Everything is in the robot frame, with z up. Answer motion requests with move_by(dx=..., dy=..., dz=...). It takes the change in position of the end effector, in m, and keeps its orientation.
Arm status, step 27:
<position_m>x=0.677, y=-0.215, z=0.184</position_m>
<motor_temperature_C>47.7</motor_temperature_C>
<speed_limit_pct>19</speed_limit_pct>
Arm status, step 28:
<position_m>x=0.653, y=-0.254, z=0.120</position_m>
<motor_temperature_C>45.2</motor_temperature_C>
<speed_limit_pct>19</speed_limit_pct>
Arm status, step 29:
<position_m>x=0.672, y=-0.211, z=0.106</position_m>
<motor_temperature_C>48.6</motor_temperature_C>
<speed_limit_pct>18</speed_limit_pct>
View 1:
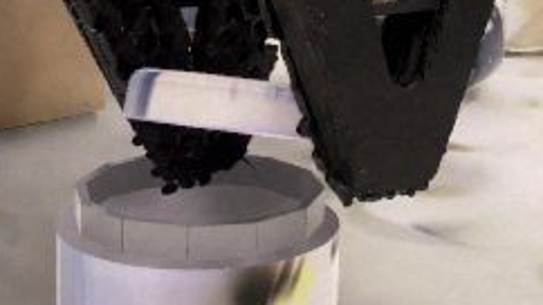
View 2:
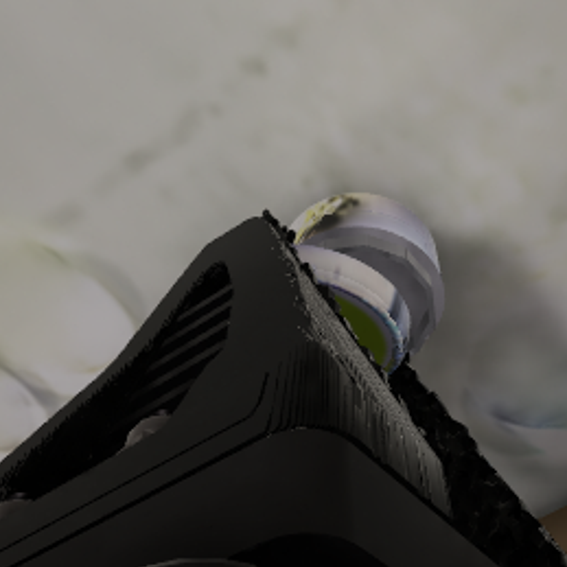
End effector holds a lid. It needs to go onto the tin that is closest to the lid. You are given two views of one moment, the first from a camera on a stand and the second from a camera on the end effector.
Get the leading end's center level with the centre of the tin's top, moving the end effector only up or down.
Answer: move_by(dx=0.000, dy=0.000, dz=-0.009)
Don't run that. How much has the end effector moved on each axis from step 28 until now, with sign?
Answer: x=0.019, y=0.043, z=-0.014
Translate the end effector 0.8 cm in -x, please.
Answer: move_by(dx=-0.008, dy=0.000, dz=0.000)
